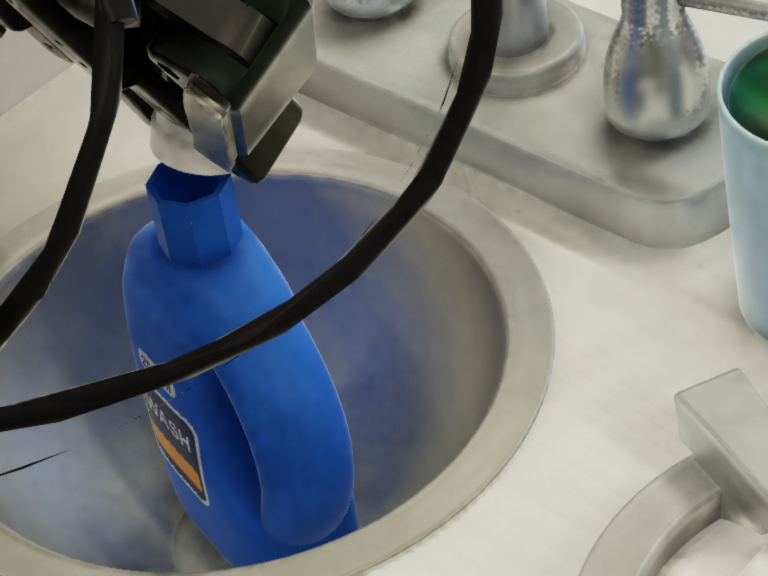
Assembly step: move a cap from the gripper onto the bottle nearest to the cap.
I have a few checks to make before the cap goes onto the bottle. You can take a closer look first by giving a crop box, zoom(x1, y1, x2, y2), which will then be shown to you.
zoom(100, 10, 340, 250)
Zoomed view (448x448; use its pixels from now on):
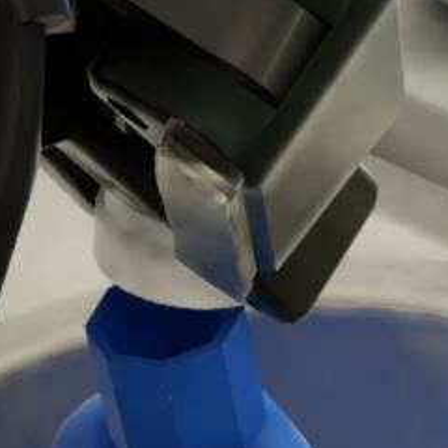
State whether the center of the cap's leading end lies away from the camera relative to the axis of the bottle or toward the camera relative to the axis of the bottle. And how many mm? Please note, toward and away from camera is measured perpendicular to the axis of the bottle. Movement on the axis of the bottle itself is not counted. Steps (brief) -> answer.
Leading end at (193, 256), bottle at (164, 316)
Gap along the axis ≈ 3.9 mm
Pushed straight on, it lands at (198, 280)
Its miss has a component of 27.2 px away from the camera
Scale that way ≈ 4.95 px/mm
Offset = 27.2 / 4.95 = 5.5 mm
=> Away, 5.5 mm
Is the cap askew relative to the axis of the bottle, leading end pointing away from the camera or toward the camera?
Toward
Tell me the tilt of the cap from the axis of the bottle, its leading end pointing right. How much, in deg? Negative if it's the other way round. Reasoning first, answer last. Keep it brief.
Leading end at (193, 256)
10 mm back along its center line: (198, 188)
If it were straight, that would be at (178, 194)
The difference has a component of 20.5 px right
At about 8.03 px/mm, that's 20.5 / 8.03 = 2.6 mm
Its back end leans asin(2.6 / 10) = 15° that way, so its leading end points left
=> -15
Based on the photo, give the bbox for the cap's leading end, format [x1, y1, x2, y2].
[92, 204, 293, 310]
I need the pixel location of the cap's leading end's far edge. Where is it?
(178, 204)
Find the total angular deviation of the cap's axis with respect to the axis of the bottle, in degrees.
16 deg
